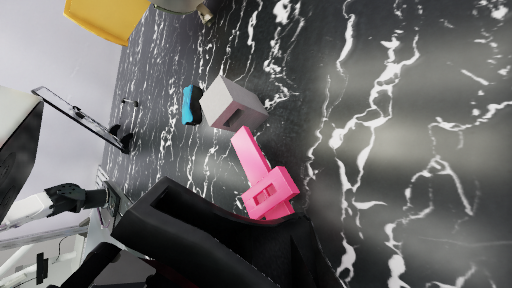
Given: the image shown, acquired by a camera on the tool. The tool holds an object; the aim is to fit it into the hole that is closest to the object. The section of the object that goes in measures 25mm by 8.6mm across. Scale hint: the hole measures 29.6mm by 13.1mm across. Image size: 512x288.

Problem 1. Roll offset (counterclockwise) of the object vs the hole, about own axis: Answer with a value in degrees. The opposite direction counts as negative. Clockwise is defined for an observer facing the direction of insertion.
1
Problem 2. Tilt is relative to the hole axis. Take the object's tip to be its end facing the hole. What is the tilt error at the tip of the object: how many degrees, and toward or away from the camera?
5° away from the camera
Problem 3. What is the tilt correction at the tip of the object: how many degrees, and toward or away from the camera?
5° toward the camera
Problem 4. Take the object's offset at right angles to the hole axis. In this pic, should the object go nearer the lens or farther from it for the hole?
Nearer
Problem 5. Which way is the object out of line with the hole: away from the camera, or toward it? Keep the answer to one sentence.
It is out of line away from the camera.
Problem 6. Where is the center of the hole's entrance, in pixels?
(233, 118)
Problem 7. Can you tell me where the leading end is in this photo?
(239, 133)
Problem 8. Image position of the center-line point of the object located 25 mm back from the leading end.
(247, 149)
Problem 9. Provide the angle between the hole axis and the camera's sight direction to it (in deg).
54
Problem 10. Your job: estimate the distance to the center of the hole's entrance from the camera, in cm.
19.7 cm
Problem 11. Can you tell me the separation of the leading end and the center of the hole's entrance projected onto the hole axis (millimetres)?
15.4
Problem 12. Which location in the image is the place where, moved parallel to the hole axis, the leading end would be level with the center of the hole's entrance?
(234, 123)
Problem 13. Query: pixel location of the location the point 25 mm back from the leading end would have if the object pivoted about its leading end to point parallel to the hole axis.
(247, 150)
